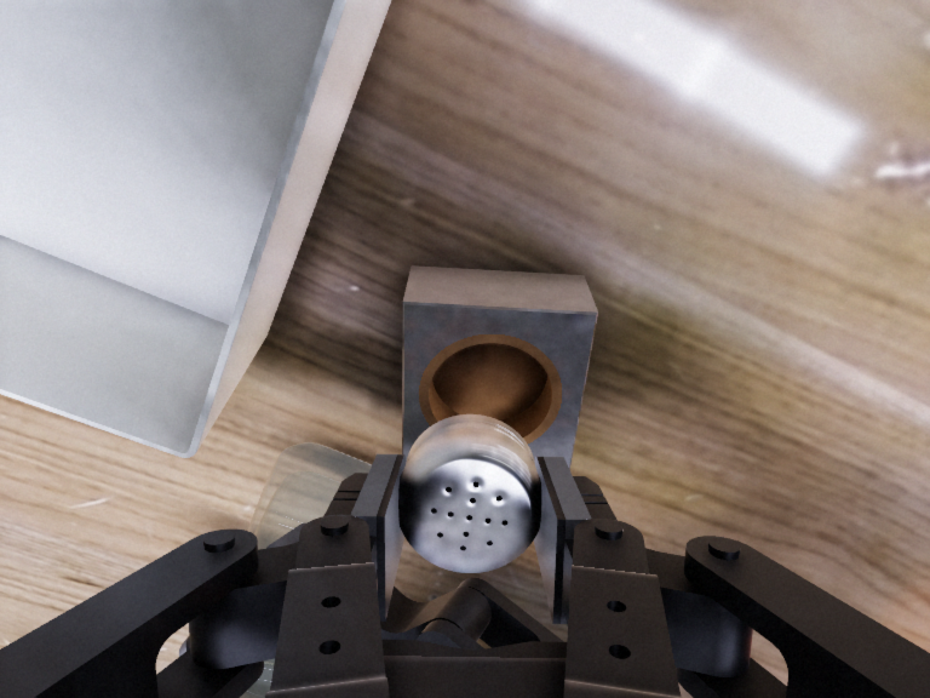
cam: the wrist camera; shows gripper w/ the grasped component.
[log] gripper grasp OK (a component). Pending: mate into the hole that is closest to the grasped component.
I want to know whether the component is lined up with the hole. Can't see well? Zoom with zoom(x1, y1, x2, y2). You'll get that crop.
zoom(330, 320, 680, 670)
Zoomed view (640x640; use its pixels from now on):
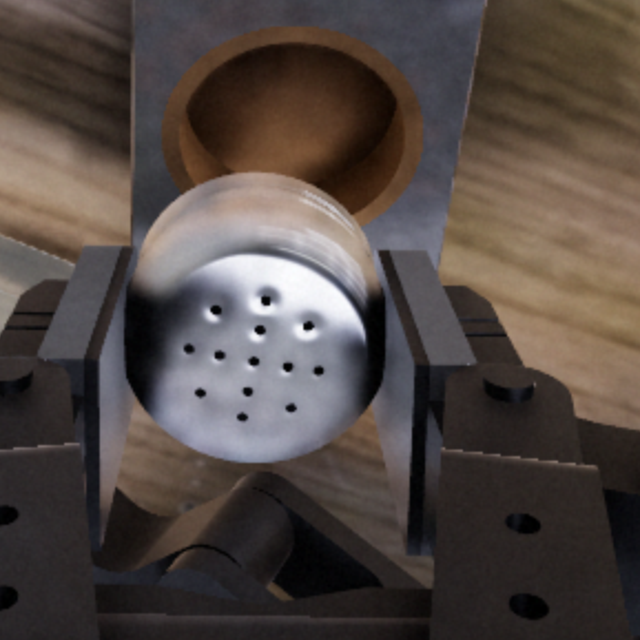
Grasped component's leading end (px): (255, 284)
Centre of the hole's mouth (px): (292, 140)
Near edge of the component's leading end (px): (253, 171)
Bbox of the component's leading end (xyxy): [136, 171, 376, 391]
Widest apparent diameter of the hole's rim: 225 px
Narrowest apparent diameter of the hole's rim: 186 px
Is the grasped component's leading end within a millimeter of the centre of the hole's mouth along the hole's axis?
No
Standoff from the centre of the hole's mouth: 27 mm
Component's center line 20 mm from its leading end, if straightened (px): (254, 393)
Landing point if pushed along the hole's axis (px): (257, 171)
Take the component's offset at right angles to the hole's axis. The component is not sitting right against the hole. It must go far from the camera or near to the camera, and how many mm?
Near to the camera, by 6 mm.
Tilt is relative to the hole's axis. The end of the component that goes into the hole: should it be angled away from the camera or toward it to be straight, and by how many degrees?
Toward the camera, 14.9°
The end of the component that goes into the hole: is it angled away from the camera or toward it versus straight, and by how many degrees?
Away from the camera, 14.9°
